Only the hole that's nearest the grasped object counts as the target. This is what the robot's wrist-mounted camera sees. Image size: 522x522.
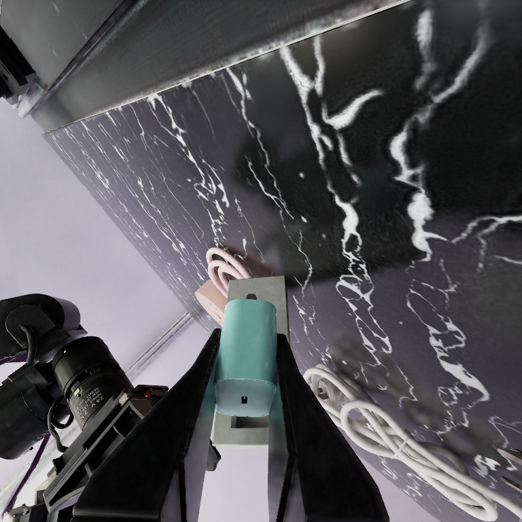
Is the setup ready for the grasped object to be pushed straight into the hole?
No. Swing the grasped object's rear end 13.1° to the left and 8.5° toward the bottom of the picture, pivoting on its leading end. Then slide it straight in.
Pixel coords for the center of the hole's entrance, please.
(254, 389)
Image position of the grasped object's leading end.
(245, 376)
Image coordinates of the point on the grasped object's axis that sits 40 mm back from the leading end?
(249, 337)
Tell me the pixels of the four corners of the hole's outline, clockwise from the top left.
(235, 357), (275, 356), (277, 427), (230, 428)
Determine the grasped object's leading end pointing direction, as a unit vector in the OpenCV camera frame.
[-0.08, 0.74, 0.67]
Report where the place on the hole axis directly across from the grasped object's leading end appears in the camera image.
(245, 376)
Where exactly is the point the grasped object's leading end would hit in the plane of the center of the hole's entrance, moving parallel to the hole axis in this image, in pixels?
(254, 389)
